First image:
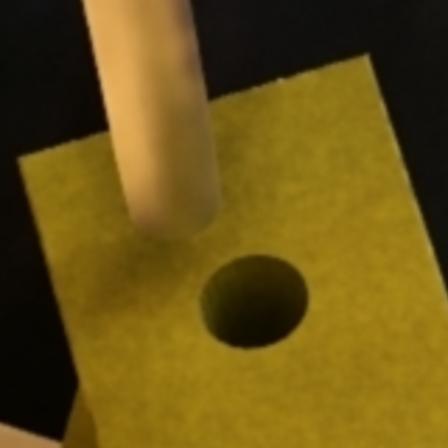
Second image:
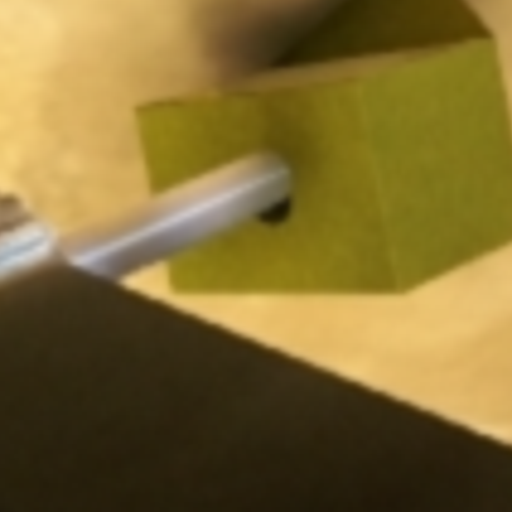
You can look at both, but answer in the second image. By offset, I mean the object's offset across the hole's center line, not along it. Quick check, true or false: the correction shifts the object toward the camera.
False
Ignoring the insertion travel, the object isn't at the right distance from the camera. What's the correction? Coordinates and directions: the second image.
Move it farther from the camera.
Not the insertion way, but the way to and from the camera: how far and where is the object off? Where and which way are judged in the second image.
7.8 mm too close to the camera
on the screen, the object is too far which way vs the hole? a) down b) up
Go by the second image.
b
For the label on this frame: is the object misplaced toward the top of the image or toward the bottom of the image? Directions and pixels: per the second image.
Top
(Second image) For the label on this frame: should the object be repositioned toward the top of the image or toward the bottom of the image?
Bottom
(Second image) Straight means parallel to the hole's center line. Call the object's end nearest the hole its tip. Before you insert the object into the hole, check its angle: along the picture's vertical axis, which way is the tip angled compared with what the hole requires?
Up
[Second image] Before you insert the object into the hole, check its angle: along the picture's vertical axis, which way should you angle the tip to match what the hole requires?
Down
